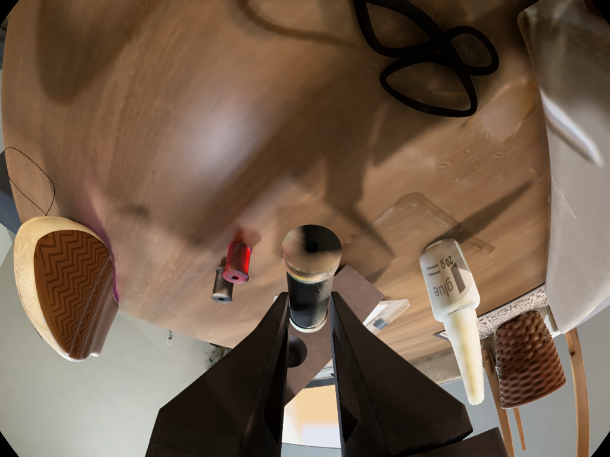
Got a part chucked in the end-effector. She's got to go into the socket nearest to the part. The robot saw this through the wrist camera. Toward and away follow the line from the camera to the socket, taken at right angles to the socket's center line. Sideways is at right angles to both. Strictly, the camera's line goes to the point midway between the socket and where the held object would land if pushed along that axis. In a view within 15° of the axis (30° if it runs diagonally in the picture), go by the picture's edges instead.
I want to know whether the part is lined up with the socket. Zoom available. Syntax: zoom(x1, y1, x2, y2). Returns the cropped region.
zoom(230, 200, 440, 410)
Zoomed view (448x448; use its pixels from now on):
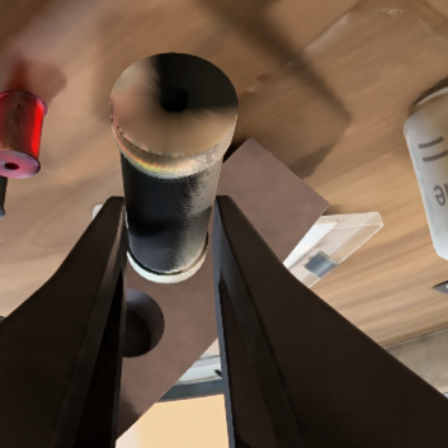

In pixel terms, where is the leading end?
[166, 247]

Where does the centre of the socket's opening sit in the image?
[128, 322]

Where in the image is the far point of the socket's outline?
[144, 292]

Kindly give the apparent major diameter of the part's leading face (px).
80

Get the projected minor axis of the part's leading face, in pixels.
72

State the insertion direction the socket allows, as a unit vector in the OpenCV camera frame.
[-0.17, 0.64, 0.75]

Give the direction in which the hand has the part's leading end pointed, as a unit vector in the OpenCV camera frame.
[-0.01, 0.66, 0.75]

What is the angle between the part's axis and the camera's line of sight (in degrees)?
22

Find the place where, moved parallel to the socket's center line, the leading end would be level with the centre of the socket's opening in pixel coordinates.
[149, 279]

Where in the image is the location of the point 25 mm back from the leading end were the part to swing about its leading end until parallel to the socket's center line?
[187, 206]

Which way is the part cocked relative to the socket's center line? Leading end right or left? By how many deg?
9° right

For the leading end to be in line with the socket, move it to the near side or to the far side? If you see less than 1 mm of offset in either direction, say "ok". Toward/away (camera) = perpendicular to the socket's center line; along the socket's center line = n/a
Near side

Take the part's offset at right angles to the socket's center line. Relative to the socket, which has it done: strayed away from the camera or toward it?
away
